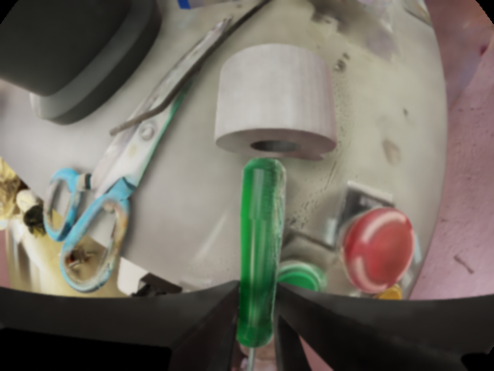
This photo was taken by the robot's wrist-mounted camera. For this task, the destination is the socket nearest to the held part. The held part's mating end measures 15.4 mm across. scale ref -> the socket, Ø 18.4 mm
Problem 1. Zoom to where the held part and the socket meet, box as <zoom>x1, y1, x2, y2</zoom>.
<zoom>150, 110, 370, 330</zoom>
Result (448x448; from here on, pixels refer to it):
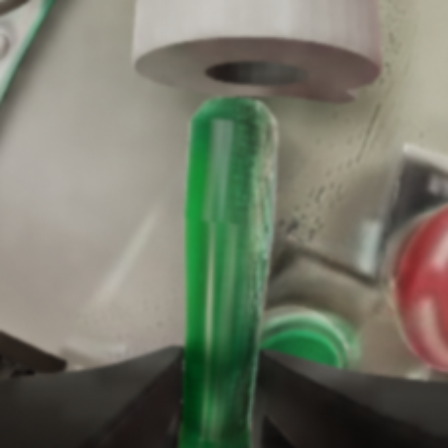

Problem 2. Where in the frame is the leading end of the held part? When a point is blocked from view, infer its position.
(234, 99)

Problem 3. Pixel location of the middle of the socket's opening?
(257, 75)

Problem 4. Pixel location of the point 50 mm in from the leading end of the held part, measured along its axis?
(219, 373)

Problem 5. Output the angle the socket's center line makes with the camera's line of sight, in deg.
77°

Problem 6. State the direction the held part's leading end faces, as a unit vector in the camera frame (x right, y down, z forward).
[0.05, -1.00, 0.03]

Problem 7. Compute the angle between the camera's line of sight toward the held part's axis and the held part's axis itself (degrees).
80°

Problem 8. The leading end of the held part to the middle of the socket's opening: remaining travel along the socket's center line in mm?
4.6 mm

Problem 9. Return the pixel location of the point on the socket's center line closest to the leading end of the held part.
(256, 100)

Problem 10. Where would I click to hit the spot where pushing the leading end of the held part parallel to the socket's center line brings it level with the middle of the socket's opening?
(235, 73)

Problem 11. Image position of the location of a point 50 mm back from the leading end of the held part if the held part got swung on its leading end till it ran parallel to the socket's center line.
(220, 373)

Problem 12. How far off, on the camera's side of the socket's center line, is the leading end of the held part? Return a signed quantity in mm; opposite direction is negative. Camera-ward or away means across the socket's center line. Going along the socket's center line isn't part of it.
+1.0

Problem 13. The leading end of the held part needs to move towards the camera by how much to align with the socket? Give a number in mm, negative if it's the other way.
-1.0

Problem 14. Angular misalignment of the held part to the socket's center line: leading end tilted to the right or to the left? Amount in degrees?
0°
